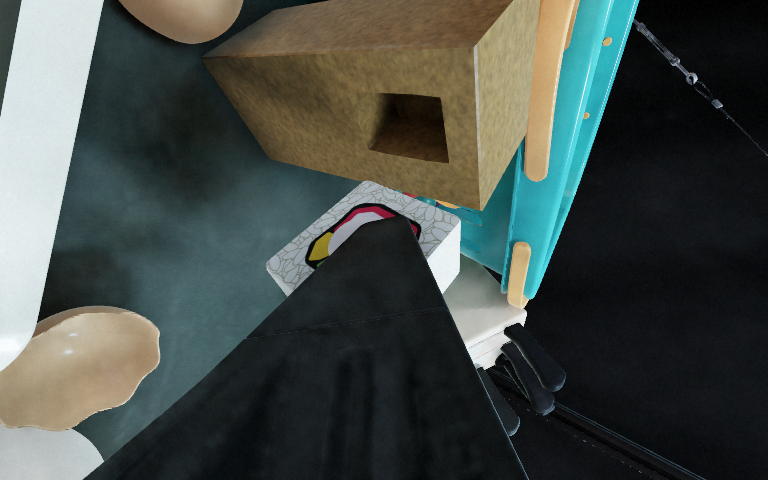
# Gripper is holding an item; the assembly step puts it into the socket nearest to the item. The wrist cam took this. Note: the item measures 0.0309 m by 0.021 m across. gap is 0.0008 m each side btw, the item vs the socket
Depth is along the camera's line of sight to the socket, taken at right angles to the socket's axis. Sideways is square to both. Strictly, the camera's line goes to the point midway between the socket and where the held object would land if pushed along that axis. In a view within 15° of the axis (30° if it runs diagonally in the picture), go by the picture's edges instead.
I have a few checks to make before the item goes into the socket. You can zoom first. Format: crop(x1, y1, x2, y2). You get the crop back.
crop(270, 0, 710, 440)
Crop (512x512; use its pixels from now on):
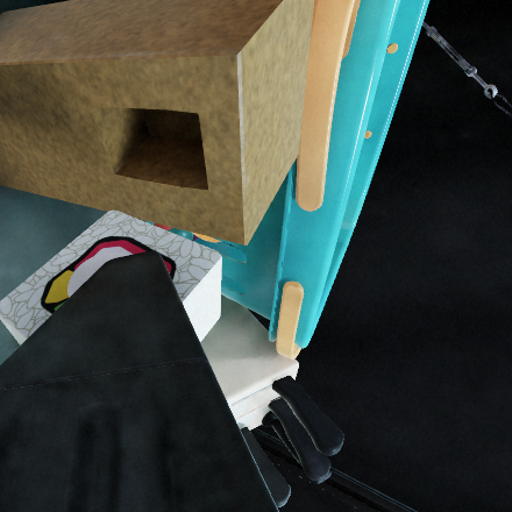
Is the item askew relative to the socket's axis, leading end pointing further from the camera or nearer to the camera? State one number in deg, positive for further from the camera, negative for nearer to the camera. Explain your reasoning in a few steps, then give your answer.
Leading end at [167, 260]
10 mm back along its center line: [140, 287]
If it were straight, that would be at [145, 292]
The difference has a component of 0.3 px nearer to the camera
At about 1.84 px/mm, that's 0.3 / 1.84 = 0.2 mm
Its tail end leans asin(0.2 / 10) = 1° that way, so its leading end points further from the camera
Answer: 1
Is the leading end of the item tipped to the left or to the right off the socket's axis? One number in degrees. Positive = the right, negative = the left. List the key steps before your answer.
Leading end at [167, 260]
10 mm back along its center line: [140, 287]
If it were straight, that would be at [145, 292]
The difference has a component of 6.7 px to the left
At about 4.37 px/mm, that's 6.7 / 4.37 = 1.5 mm
Its tail end leans asin(1.5 / 10) = 9° that way, so its leading end points to the right
Answer: 9
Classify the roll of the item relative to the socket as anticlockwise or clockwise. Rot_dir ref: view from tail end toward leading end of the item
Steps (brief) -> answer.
Across its leading end, its midline runs from [120, 238] to [224, 286]
Matched to the socket, that would run from [120, 240] to [224, 284]
So it's rolled about 3° clockwise
Answer: clockwise
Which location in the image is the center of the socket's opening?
[149, 149]
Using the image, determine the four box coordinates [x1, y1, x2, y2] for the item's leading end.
[112, 207, 225, 313]
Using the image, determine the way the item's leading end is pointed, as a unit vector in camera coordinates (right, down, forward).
[0.64, -0.64, 0.43]
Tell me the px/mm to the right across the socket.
3.8
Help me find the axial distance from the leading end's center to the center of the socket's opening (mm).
25.1
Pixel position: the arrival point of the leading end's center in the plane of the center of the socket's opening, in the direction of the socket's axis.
[212, 192]
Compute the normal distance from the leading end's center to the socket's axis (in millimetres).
20.8
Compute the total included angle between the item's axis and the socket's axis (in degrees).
9
